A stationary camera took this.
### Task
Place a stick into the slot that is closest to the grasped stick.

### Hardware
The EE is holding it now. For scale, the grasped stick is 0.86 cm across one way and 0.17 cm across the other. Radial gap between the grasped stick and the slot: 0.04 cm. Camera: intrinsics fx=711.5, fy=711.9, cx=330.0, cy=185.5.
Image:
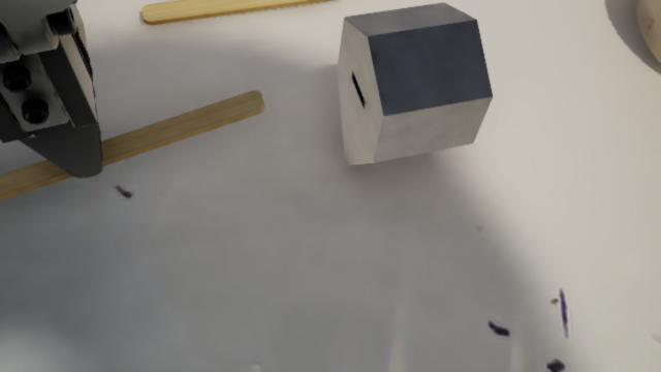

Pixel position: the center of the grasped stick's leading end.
x=263, y=99
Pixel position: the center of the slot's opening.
x=358, y=89
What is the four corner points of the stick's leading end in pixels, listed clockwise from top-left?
x=260, y=88, x=261, y=93, x=266, y=110, x=264, y=106
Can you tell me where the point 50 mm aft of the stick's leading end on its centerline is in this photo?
x=83, y=159
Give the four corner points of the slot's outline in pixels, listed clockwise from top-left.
x=353, y=73, x=364, y=100, x=363, y=105, x=352, y=79
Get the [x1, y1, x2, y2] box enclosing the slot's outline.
[352, 73, 364, 105]
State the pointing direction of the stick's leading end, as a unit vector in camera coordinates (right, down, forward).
[0.95, -0.32, 0.01]
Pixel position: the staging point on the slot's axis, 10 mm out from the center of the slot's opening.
x=322, y=95
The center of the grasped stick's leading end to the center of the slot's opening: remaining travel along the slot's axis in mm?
25 mm
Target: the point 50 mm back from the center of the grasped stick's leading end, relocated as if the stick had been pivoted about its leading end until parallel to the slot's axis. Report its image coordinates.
x=67, y=132
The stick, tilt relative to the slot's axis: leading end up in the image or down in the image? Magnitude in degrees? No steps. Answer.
up, 9°
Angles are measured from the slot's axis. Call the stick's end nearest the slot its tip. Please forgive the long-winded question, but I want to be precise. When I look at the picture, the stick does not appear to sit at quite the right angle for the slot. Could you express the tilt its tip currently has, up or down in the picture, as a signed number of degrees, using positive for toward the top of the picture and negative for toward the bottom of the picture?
+9°
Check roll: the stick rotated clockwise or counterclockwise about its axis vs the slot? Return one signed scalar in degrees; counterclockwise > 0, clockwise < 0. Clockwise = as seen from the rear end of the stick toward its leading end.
15
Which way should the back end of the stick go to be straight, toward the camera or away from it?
Toward the camera, by 11°.
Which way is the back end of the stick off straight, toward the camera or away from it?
Away from the camera, by 11°.
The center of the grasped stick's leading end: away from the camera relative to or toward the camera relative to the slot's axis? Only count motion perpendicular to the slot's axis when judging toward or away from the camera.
away
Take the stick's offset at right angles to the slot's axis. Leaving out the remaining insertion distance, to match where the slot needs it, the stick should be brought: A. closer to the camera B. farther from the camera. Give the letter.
A
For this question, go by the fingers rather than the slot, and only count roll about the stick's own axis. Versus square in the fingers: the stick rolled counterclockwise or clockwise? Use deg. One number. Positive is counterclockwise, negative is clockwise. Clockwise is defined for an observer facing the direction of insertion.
15
